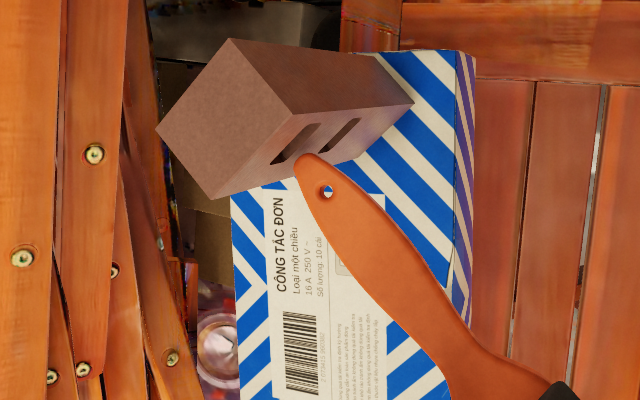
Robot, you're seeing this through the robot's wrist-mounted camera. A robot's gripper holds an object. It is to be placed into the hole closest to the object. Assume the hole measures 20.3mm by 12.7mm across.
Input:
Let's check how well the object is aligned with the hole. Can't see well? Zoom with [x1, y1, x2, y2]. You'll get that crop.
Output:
[220, 90, 430, 300]
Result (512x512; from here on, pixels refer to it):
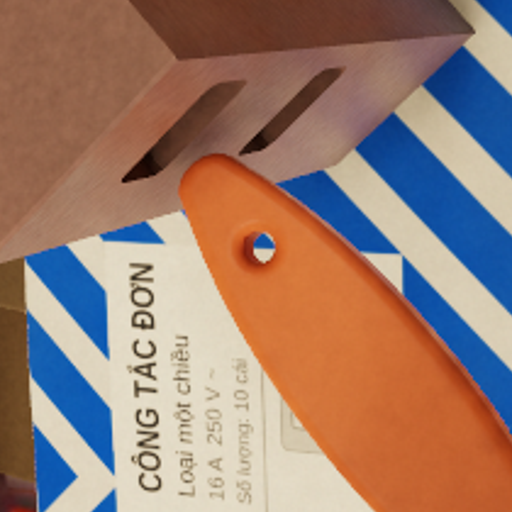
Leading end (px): (197, 164)
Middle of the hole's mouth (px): (184, 131)
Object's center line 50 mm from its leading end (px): (420, 442)
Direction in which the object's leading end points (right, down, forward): [-0.62, -0.77, 0.16]
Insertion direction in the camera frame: [-0.63, -0.76, 0.15]
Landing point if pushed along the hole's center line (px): (186, 151)
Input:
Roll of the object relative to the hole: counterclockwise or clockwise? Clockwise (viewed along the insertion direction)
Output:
Clockwise
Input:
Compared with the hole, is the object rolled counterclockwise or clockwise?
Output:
Clockwise
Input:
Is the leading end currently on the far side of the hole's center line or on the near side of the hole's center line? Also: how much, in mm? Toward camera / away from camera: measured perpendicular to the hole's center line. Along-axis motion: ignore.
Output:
Far side, 10 mm
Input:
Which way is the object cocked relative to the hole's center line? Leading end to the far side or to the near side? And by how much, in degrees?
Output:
0°
